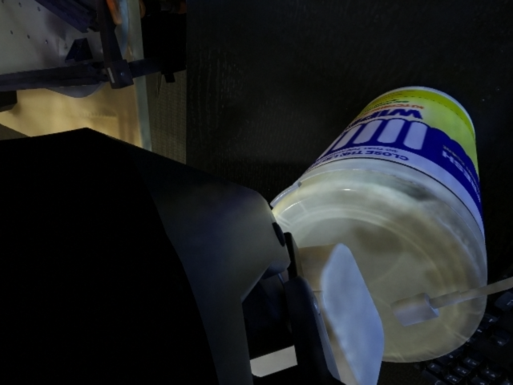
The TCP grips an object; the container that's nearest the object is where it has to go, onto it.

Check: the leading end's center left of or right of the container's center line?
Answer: left
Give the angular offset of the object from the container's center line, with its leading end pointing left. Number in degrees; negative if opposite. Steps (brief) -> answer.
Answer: Leading end at (311, 286)
10 mm back along its center line: (301, 305)
If it were straight, that would be at (301, 305)
The difference has a component of 0.4 px right
At about 2.99 px/mm, that's 0.4 / 2.99 = 0.1 mm
Its tail end leans asin(0.1 / 10) = 1° that way, so its leading end points left
Answer: +1
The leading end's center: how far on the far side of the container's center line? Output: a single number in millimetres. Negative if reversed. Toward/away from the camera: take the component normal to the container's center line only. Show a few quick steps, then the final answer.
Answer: Leading end at (311, 286), container at (353, 282)
Gap along the axis ≈ 36.3 mm
Pushed straight on, it lands at (339, 234)
Its miss has a component of 37.5 px toward the camera
Scale that way ≈ 1.62 px/mm
Offset = 37.5 / 1.62 = 23.1 mm
Answer: -23.1
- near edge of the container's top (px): (397, 195)
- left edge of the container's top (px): (259, 235)
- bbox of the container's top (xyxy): [259, 184, 484, 363]
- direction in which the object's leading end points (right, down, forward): [0.47, -0.44, 0.77]
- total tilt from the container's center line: 1°
